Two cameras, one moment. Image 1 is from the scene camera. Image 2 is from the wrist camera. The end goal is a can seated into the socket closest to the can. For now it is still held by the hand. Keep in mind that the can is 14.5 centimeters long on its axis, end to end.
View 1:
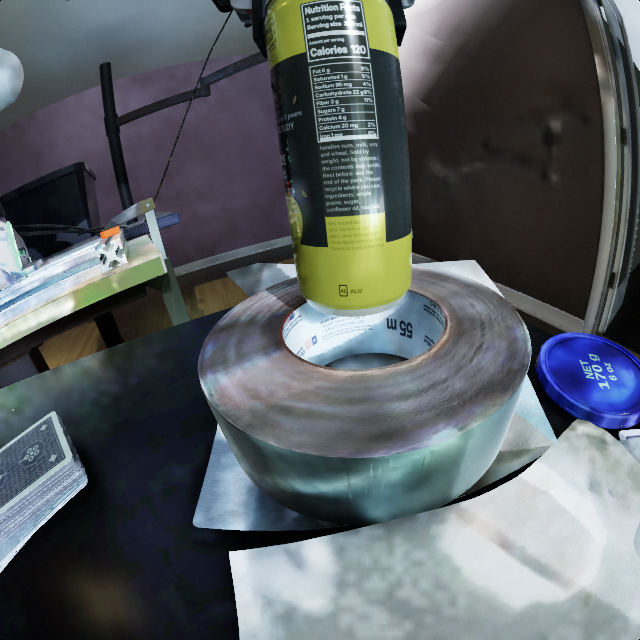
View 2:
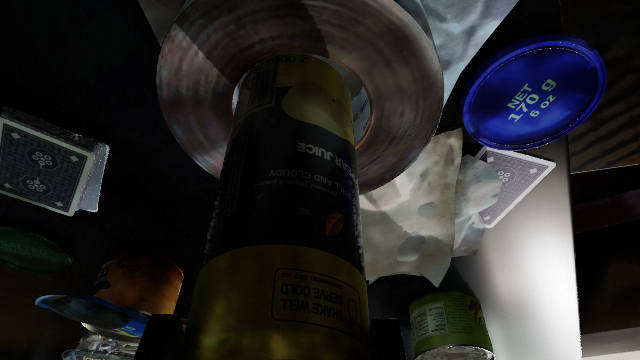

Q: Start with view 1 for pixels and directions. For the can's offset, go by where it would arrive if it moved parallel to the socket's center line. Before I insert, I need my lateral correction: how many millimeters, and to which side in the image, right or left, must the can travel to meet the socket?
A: 3 mm, right

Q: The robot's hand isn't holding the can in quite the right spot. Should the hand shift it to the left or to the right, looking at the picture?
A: It should shift it to the right.

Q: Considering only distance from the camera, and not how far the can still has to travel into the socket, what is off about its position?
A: It is too far from the camera

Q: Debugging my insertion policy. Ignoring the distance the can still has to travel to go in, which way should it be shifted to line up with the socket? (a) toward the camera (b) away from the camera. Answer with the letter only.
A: a

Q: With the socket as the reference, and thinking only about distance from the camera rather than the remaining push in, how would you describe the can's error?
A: Further from the camera than the target

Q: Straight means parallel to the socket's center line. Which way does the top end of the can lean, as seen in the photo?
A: Right

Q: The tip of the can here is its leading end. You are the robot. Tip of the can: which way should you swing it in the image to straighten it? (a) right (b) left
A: a

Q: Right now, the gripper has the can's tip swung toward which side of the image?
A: Left
